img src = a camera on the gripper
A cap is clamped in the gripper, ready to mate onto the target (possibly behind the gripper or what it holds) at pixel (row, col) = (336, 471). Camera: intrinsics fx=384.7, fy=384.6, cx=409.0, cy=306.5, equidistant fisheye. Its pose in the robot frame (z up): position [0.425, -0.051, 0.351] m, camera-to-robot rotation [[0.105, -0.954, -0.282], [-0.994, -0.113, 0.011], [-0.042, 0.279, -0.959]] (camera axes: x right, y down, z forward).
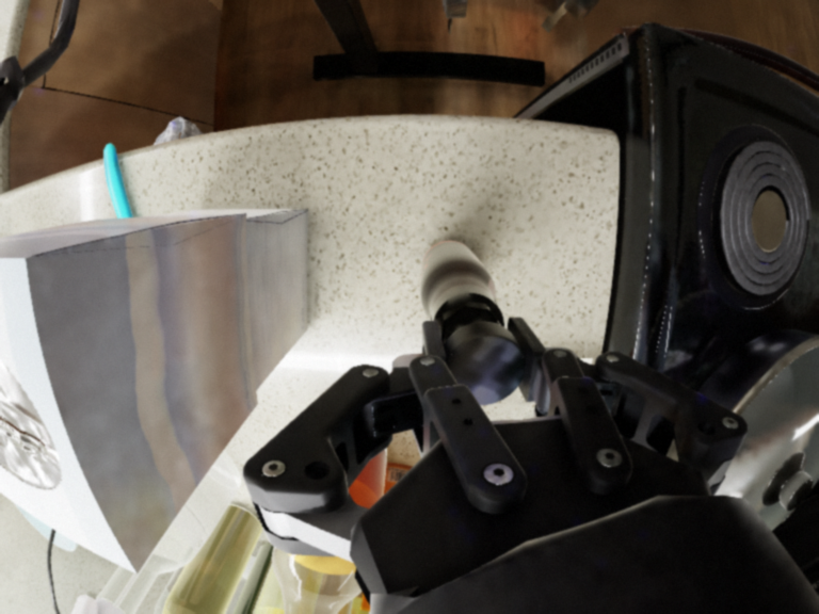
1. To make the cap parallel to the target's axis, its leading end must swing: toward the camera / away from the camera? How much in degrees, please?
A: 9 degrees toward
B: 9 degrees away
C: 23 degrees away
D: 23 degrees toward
B
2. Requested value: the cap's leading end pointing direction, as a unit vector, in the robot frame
[0.13, 0.08, -0.99]
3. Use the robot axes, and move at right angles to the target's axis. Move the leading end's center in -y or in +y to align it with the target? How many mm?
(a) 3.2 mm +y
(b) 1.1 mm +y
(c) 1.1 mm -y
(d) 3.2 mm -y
a
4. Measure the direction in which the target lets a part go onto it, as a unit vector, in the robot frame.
[0.00, 0.00, -1.00]
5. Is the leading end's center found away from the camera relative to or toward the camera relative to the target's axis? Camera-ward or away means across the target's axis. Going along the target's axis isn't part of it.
away
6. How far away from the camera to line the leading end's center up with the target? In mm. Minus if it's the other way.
-6.1
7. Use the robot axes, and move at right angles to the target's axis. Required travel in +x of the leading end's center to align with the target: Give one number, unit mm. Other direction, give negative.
5.2
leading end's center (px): (479, 356)
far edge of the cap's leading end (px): (488, 386)
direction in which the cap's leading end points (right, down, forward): [-0.03, -0.40, 0.91]
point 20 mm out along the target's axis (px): (476, 354)
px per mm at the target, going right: 2.4
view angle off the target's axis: 22 degrees
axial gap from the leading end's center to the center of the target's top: 9.1 mm
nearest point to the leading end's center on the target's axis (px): (473, 344)
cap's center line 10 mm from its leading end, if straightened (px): (482, 367)
